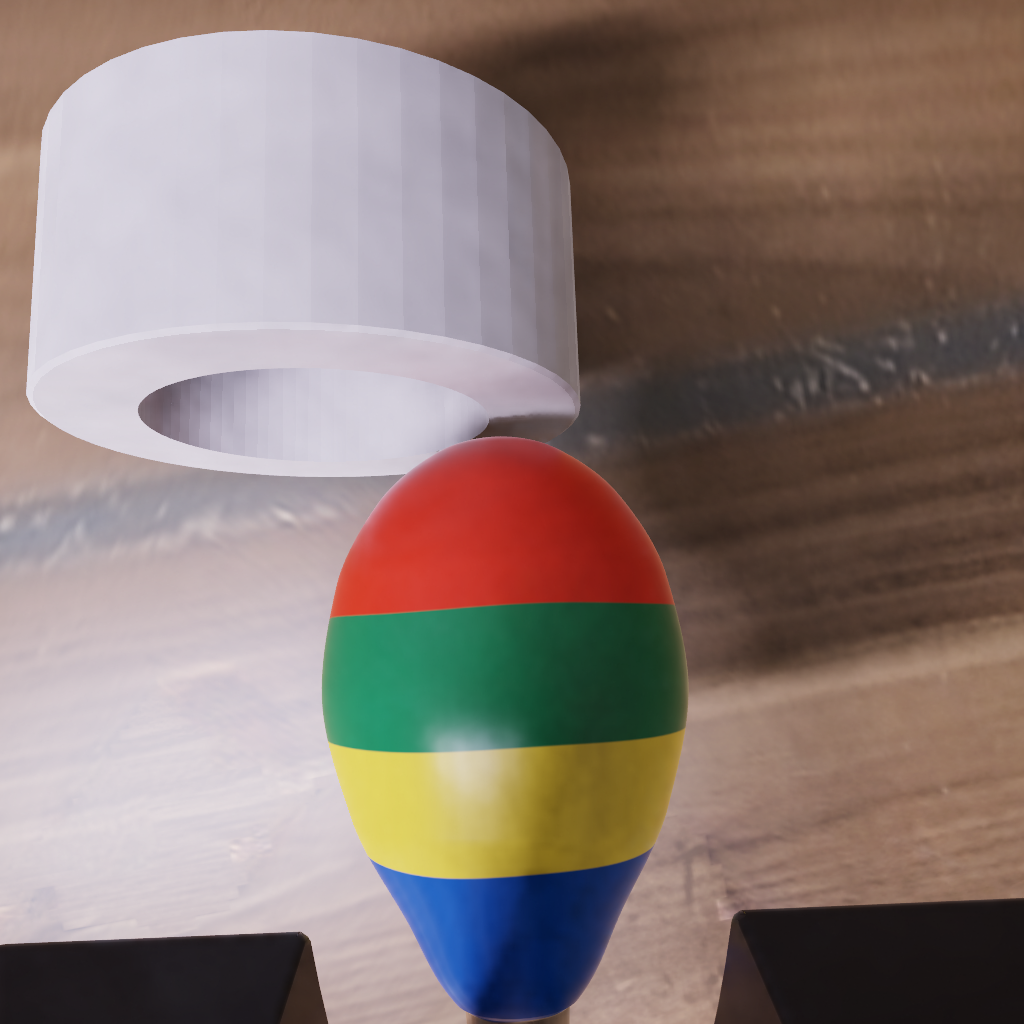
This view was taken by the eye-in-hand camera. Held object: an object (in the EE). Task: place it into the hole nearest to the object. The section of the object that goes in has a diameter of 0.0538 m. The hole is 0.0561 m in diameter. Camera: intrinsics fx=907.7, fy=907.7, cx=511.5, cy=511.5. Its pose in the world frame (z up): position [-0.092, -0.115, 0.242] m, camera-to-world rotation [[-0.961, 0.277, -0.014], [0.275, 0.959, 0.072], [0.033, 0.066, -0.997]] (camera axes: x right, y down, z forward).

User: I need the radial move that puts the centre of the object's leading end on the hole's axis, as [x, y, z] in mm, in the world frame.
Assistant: [28.1, -7.2, -0.1]

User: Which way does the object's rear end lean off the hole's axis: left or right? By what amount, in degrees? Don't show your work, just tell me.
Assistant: Right, 1°

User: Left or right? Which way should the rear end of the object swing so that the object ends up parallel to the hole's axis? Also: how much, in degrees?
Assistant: Left, 1°

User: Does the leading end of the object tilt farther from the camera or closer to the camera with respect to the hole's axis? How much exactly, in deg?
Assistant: 0°

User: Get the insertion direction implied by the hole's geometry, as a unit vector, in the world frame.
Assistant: [-0.24, -0.94, -0.24]

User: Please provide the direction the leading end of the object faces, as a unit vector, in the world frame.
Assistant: [-0.23, -0.94, -0.24]

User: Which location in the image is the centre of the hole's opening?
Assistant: (320, 423)

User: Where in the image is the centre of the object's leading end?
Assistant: (495, 440)

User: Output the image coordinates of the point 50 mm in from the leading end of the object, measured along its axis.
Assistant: (508, 749)

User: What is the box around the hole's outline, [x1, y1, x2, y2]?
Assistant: [138, 368, 488, 461]

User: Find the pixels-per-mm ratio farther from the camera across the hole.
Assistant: 1.7

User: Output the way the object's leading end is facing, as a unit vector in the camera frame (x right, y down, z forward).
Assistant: [-0.04, -0.98, 0.17]

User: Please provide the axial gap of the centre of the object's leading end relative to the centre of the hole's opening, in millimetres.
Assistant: 3.7 mm

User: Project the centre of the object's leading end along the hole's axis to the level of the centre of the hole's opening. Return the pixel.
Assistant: (495, 418)
